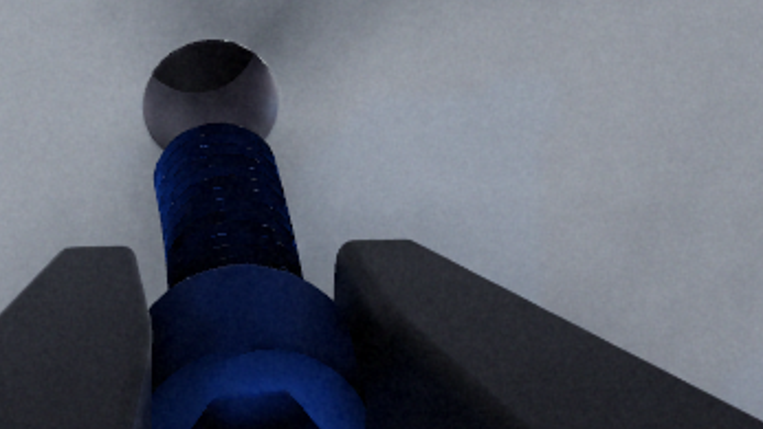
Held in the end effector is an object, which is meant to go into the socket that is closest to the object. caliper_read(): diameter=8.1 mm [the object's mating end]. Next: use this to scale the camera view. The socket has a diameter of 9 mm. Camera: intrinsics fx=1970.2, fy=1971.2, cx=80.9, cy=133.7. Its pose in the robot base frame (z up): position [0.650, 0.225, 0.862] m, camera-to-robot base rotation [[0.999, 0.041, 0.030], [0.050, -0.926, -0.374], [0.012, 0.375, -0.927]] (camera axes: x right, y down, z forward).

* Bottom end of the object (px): (215, 172)
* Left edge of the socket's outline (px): (145, 117)
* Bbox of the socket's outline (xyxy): [144, 41, 277, 166]
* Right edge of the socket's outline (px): (277, 91)
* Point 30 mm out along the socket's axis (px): (252, 307)
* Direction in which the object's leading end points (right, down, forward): [-0.01, -0.48, 0.88]
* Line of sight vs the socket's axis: 22°
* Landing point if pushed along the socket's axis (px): (206, 127)
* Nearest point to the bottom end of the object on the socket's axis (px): (220, 148)
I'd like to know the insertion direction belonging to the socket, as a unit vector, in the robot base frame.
[0.00, 0.00, -1.00]
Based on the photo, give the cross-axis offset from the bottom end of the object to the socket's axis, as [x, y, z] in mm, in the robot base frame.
[0.2, 1.6, 0.0]
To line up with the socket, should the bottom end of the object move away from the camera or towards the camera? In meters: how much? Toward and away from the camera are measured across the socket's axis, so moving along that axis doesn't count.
Towards, 0.0015 m
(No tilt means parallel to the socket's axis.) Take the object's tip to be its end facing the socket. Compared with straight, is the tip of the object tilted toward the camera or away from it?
The tip is tilted 7° toward the camera.
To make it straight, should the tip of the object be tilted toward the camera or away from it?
The tip should be tilted 7° away from the camera.
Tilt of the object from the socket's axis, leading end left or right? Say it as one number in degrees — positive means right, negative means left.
1
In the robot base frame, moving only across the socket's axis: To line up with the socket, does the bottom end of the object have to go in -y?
No
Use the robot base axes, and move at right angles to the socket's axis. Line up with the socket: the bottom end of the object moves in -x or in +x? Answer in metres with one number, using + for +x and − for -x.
0.0002
